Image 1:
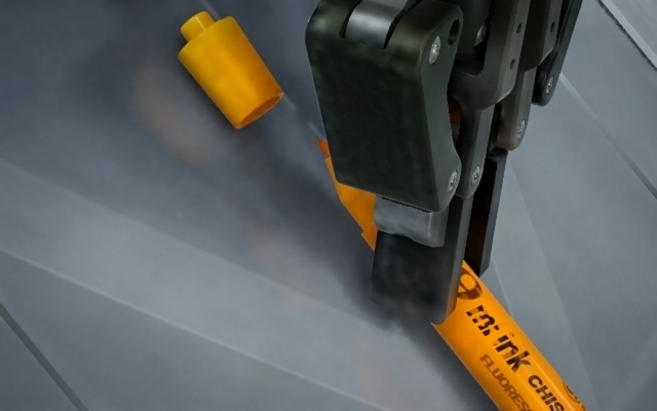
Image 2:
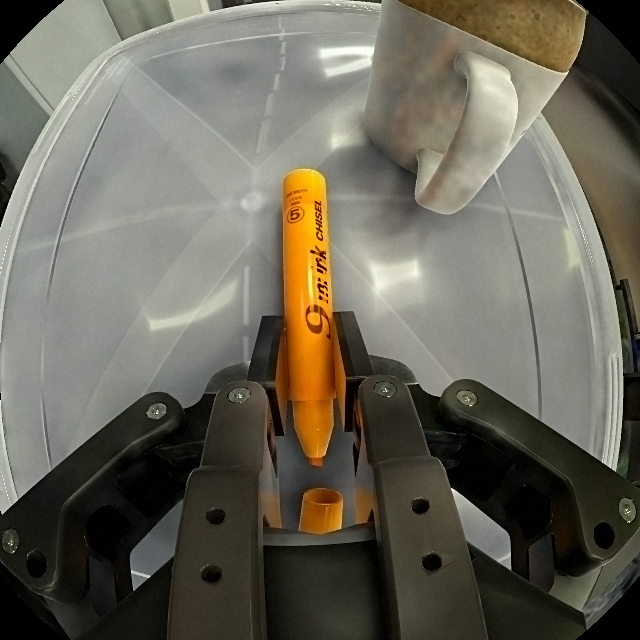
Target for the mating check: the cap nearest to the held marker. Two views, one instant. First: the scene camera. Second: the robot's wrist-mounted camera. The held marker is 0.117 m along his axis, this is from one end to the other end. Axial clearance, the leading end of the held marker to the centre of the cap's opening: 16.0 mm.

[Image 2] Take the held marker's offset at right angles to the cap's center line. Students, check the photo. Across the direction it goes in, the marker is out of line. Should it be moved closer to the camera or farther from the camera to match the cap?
Farther
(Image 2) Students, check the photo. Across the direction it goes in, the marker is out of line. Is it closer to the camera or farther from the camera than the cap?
Closer
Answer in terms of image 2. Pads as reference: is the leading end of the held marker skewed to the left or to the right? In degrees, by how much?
0 degrees
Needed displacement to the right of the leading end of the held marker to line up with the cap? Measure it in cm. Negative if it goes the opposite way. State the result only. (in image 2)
0.32
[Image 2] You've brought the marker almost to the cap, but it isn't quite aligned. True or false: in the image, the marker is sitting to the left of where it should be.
True
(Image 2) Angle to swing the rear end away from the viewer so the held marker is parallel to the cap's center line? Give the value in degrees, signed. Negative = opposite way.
-2
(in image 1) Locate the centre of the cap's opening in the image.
x=259, y=110
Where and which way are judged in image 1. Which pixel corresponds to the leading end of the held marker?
x=321, y=138
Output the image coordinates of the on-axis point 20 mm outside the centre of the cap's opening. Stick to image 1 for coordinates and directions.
x=304, y=171
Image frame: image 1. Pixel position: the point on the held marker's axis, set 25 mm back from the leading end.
x=380, y=212
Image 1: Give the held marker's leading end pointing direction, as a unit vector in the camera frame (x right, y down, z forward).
[-0.63, -0.78, -0.04]
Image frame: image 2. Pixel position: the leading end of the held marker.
x=317, y=467
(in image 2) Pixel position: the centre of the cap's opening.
x=323, y=496
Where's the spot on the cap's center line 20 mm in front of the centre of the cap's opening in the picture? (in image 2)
x=327, y=451
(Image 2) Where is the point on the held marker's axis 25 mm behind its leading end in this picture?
x=313, y=401
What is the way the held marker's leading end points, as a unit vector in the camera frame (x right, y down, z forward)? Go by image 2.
[0.05, 0.98, -0.19]
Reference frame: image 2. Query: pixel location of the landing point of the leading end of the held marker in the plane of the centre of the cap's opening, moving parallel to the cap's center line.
x=314, y=504
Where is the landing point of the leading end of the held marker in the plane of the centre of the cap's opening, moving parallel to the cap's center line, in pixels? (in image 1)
x=285, y=90
